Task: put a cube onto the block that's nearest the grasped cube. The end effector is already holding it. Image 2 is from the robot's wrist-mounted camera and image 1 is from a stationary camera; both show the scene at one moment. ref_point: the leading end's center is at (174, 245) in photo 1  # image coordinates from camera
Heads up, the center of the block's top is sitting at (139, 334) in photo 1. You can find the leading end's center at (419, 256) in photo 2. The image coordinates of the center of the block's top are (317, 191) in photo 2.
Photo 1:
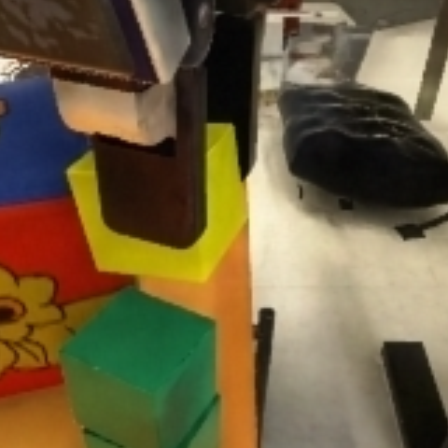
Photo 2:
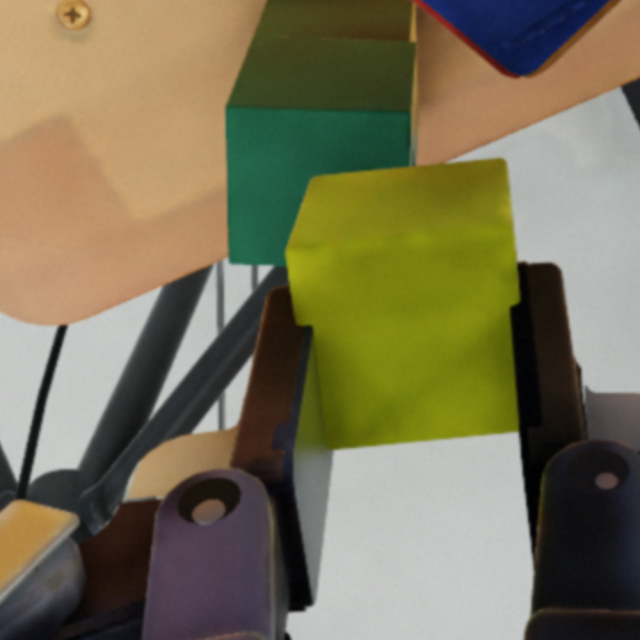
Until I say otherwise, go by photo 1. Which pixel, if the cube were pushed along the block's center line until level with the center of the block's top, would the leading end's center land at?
(177, 297)
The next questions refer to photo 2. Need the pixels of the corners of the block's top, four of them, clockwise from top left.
(223, 105), (412, 112), (406, 272), (227, 266)
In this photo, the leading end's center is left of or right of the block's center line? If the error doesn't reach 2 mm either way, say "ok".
Right
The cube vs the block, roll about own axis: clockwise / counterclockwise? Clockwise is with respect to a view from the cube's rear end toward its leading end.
Counterclockwise
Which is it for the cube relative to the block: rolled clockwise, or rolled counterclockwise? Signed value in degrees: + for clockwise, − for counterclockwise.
-8
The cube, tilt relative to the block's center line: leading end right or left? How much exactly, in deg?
Right, 1°
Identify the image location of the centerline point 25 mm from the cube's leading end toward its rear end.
(413, 336)
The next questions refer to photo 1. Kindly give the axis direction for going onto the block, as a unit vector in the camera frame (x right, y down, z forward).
[-0.02, 0.75, 0.67]
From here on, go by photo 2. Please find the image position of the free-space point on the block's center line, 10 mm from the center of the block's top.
(310, 223)
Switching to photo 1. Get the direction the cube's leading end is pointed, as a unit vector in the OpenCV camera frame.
[0.12, 0.79, 0.61]
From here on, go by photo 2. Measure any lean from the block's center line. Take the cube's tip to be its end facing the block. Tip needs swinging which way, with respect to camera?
Toward the camera.
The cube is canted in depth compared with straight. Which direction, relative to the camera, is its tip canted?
Away from the camera
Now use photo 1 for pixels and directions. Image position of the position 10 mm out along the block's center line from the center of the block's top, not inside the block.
(135, 304)
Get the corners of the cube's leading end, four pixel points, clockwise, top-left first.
(149, 212), (247, 221), (205, 285), (96, 271)
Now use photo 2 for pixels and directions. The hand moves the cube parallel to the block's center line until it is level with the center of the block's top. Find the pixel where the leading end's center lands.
(422, 198)
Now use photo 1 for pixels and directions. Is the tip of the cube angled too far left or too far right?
Too far right
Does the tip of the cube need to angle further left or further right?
Further left
